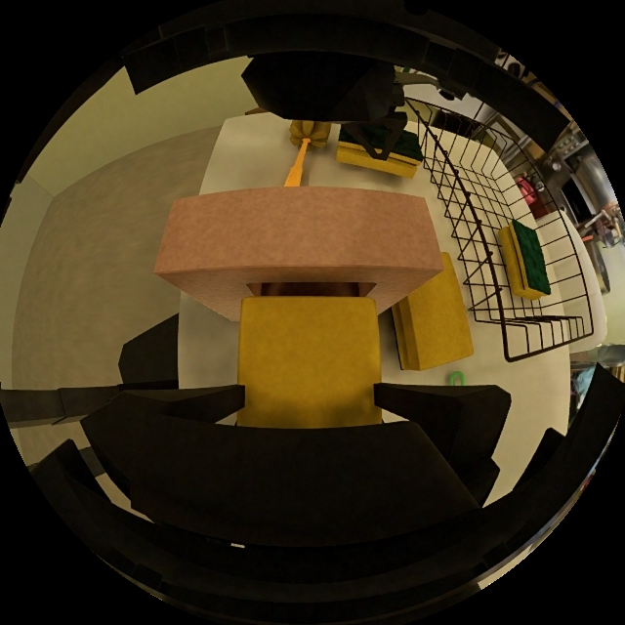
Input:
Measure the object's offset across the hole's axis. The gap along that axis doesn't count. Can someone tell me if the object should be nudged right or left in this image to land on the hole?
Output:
It should be nudged right.

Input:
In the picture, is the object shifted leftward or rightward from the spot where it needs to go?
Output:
It's shifted leftward.

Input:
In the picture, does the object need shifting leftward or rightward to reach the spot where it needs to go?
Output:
It needs shifting rightward.

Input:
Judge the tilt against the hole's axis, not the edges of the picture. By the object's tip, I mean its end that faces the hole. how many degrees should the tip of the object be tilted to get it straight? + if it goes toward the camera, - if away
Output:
+4°
